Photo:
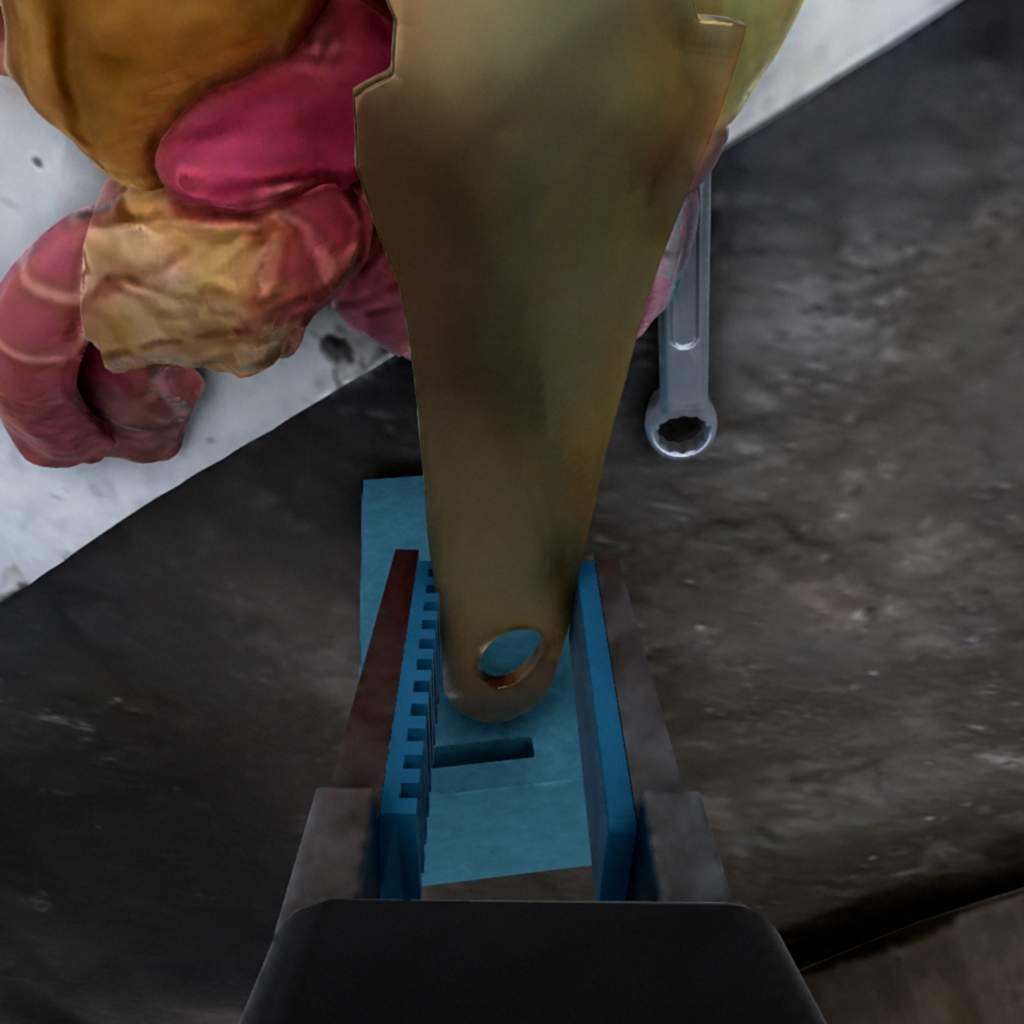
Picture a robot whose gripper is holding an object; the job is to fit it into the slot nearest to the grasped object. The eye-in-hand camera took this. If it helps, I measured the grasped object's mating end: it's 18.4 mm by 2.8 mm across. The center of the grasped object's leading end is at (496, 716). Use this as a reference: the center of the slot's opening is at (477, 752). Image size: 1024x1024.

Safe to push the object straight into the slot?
Not yet. Move the object 4 mm to the left and 2 mm nearer to the camera. Then push it straight in.

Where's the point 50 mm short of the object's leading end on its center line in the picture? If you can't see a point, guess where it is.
(505, 501)

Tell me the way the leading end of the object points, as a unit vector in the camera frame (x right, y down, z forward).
[-0.04, 0.74, 0.67]

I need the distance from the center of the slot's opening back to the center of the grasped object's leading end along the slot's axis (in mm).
8 mm

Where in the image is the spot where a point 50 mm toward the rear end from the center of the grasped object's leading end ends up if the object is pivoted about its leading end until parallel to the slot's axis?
(493, 500)
